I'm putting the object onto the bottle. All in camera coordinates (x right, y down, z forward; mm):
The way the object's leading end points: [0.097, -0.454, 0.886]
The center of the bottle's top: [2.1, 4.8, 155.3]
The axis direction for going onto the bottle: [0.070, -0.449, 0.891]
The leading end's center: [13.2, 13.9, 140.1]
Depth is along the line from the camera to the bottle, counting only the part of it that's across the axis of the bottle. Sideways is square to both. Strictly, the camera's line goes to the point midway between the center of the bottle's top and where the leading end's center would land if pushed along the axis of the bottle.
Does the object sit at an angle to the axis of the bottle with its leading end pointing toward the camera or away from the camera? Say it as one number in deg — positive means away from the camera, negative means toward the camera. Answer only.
0
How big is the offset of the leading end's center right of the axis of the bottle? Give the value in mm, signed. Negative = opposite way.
12.3
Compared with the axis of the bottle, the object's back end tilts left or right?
left
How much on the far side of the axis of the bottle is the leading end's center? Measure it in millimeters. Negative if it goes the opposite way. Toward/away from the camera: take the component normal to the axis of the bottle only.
1.1
